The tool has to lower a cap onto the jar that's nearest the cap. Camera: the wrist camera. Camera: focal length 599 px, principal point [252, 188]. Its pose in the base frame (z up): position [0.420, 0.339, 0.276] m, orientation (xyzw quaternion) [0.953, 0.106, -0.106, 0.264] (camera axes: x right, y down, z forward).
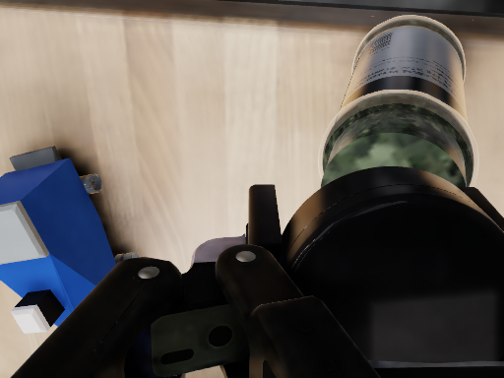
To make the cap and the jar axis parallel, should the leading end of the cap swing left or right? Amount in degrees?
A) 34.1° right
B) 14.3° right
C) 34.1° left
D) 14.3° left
B
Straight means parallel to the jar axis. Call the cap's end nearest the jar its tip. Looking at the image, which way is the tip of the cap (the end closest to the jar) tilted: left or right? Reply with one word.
left
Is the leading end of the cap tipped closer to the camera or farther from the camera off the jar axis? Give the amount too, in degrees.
farther, 12.4°
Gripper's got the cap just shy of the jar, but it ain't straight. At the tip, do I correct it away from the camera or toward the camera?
Toward
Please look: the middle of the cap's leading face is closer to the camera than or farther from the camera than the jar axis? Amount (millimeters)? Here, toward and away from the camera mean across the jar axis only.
closer, 4 mm
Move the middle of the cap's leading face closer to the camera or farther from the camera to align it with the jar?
farther
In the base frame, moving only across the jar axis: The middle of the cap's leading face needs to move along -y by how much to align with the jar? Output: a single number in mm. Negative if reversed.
4
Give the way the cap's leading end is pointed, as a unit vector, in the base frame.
[-0.21, -0.24, -0.95]
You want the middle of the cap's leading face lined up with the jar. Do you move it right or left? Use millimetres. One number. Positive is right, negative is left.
0
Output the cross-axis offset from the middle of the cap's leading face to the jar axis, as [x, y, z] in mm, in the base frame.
[0.4, -4.4, 0.0]
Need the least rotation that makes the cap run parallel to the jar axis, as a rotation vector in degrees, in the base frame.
[14, -12, 0]
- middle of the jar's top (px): [391, 198]
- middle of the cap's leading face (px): [383, 271]
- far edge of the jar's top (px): [383, 257]
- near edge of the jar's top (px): [399, 132]
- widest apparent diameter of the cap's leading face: 221 px
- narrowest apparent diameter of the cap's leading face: 197 px
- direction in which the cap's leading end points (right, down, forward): [0.01, -0.30, 0.95]
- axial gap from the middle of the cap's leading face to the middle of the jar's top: 41 mm
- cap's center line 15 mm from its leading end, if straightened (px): [377, 314]
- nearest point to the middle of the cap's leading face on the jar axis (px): [380, 286]
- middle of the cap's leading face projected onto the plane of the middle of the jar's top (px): [394, 185]
